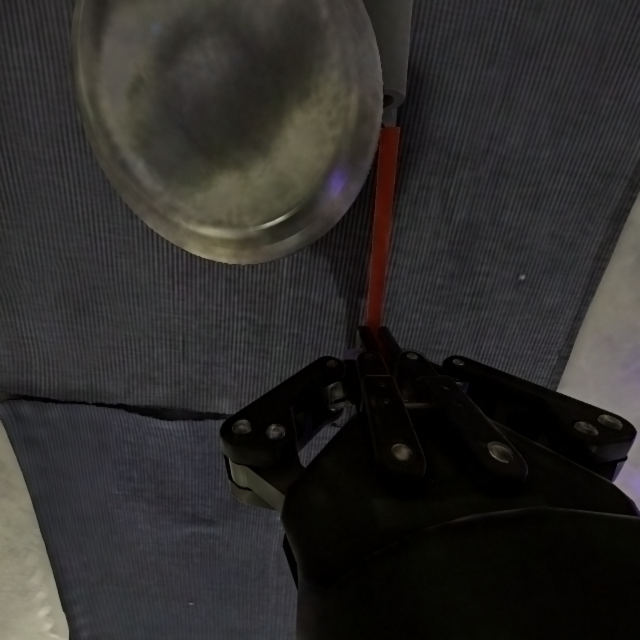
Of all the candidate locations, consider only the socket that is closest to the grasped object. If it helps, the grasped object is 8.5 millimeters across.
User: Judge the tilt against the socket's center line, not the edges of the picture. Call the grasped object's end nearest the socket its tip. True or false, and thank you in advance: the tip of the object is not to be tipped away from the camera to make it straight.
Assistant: False

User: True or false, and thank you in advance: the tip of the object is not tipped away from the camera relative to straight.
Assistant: True

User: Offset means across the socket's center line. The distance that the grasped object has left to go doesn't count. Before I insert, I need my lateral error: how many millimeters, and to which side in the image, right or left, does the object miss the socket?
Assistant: 6.0 mm, right

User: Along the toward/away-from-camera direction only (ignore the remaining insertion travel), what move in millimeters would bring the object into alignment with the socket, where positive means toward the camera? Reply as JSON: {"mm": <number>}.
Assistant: {"mm": -2.0}

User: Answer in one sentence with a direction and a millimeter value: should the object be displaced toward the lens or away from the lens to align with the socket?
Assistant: It should be displaced 2.0 mm away from the lens.

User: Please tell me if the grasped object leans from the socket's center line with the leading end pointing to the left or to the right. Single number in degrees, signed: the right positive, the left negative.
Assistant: +1.3
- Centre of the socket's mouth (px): [378, 101]
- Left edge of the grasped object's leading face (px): [380, 129]
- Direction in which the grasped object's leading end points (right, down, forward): [0.00, -0.91, -0.41]
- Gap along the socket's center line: 11.4 mm
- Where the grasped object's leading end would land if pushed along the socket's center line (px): [392, 98]
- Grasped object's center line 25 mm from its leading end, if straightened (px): [386, 189]
